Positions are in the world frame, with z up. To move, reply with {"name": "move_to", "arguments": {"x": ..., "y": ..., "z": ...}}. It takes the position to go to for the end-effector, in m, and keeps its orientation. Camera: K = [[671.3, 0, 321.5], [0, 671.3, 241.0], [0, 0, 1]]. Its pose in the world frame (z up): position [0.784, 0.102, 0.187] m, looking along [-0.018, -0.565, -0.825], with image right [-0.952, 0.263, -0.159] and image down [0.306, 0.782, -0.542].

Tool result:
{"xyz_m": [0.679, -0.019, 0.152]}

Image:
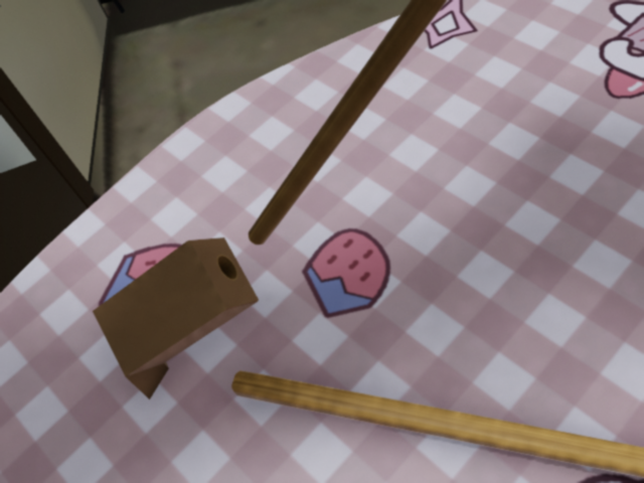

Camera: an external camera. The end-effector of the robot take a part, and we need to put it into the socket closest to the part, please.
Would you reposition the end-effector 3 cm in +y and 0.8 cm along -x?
{"name": "move_to", "arguments": {"x": 0.671, "y": 0.011, "z": 0.152}}
